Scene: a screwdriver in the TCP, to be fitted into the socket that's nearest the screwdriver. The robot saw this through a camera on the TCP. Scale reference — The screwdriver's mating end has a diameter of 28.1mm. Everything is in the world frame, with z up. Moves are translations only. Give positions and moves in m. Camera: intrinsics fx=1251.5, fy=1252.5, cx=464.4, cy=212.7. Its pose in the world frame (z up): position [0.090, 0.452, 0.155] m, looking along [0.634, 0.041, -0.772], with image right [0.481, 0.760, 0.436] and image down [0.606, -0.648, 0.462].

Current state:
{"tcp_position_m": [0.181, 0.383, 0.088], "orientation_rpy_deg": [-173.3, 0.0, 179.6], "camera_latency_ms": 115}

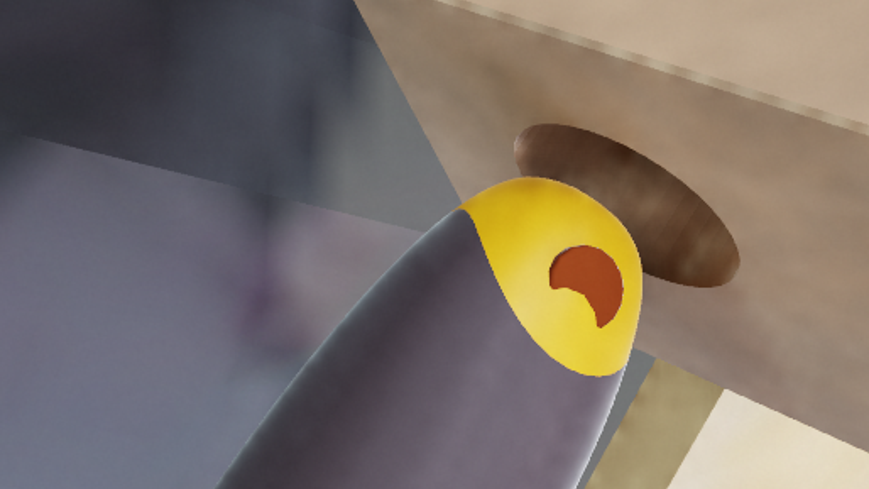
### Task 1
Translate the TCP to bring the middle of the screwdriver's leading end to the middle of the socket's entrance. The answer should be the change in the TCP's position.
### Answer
[0.006, 0.004, -0.003]
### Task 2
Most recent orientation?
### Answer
[-173.3, 0.0, 179.6]
